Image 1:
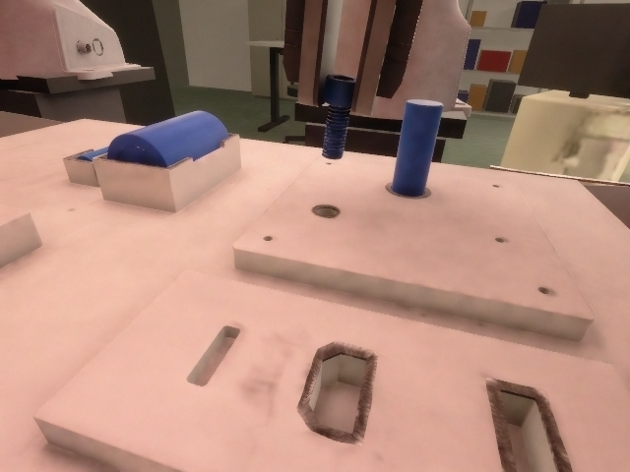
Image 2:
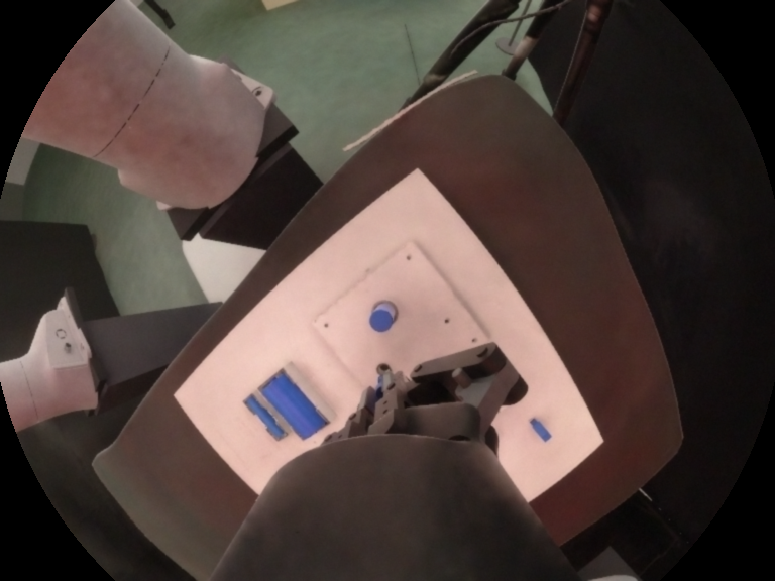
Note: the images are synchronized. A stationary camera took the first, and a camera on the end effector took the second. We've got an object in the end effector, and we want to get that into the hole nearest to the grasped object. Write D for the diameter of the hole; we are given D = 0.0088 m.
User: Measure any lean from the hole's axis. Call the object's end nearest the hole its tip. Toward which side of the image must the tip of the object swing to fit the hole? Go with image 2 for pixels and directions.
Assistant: Right
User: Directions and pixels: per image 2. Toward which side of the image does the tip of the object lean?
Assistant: Left
